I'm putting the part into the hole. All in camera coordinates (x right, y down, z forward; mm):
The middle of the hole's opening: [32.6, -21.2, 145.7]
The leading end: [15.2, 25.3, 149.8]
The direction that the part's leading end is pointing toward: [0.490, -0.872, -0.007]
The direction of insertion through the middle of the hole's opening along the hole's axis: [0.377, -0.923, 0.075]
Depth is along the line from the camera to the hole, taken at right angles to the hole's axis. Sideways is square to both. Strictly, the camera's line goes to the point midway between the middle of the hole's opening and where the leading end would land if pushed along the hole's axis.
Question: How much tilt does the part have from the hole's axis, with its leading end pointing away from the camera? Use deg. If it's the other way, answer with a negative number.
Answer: -4

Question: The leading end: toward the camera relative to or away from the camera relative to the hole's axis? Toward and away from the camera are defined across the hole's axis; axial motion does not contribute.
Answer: Away

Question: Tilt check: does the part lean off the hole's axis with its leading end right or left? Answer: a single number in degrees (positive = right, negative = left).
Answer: 8
